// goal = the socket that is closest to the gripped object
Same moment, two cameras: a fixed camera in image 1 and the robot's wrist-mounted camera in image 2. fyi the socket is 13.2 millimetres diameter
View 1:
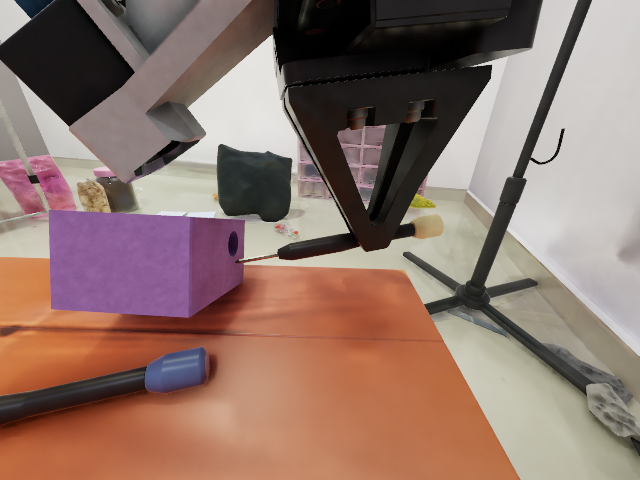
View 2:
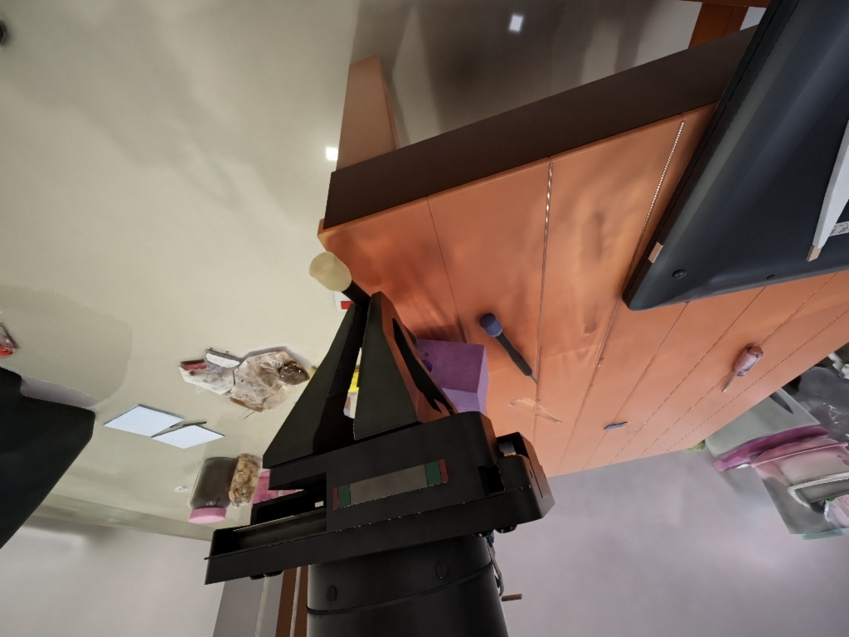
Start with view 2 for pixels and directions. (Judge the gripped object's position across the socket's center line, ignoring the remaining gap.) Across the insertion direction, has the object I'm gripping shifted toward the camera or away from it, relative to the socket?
It has shifted away from the camera.
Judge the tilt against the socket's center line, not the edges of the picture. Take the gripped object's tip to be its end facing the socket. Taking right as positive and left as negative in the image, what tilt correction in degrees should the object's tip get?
-14°
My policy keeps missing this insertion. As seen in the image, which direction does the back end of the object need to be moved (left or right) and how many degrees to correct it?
Right, 14 degrees
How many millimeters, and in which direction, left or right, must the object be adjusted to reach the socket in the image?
6.6 mm, left
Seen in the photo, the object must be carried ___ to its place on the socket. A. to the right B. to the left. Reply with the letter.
B
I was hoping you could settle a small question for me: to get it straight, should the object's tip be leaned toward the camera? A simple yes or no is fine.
Yes
